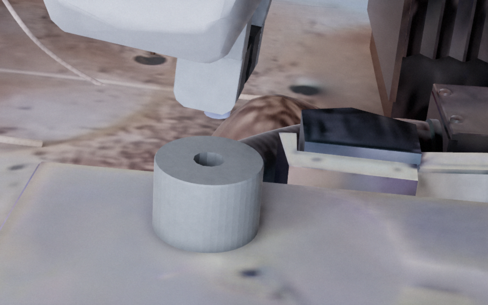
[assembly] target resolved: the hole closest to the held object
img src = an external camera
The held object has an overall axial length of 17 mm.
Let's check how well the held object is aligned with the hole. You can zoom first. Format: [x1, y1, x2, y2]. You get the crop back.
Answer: [170, 90, 270, 190]
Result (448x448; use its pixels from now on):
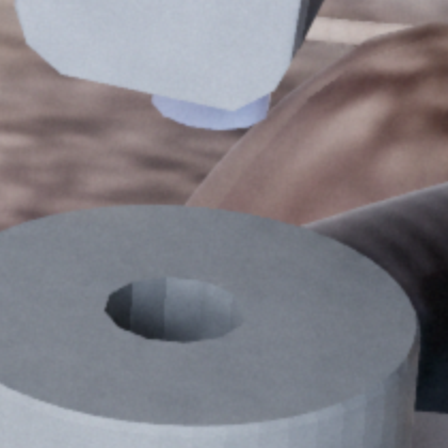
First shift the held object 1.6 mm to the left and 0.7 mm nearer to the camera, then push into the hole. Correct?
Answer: Yes. It's already straight, so go ahead.
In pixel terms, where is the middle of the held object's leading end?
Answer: (210, 103)
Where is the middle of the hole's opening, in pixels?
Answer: (175, 309)
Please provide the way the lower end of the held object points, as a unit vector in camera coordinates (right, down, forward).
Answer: [-0.10, 0.88, 0.46]
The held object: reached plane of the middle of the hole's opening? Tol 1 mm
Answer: No
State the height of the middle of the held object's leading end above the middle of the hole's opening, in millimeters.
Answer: 15.4
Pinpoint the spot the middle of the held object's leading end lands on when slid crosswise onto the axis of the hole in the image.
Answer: (187, 106)
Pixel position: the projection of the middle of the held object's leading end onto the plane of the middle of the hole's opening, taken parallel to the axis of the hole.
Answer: (198, 306)
